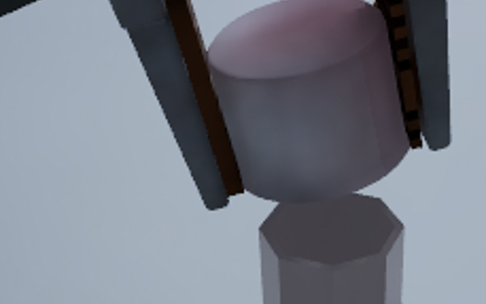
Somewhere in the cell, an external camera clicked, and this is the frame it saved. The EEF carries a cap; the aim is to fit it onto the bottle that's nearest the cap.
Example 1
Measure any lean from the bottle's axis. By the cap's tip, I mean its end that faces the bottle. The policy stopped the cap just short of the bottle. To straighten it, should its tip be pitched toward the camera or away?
Its tip should be pitched toward the camera.
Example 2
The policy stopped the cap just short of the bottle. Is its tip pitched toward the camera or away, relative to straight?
Its tip is pitched away from the camera.
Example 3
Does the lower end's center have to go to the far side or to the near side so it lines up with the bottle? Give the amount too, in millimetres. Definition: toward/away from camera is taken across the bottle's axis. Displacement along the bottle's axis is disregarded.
Near side, 11.9 mm
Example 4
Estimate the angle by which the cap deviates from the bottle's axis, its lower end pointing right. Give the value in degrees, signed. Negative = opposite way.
11
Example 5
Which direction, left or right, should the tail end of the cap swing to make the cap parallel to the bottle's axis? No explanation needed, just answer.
Right
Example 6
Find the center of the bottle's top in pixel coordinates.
(331, 227)
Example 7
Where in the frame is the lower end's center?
(321, 148)
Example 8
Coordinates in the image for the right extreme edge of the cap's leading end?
(411, 133)
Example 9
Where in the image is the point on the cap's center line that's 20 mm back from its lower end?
(297, 45)
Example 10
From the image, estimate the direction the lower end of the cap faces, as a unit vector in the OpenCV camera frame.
[0.19, 0.79, 0.58]
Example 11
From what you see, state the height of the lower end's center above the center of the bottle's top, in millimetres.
8.4 mm
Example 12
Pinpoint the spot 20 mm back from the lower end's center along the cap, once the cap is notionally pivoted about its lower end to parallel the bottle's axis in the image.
(319, 41)
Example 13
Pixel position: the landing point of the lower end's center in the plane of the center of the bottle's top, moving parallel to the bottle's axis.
(322, 189)
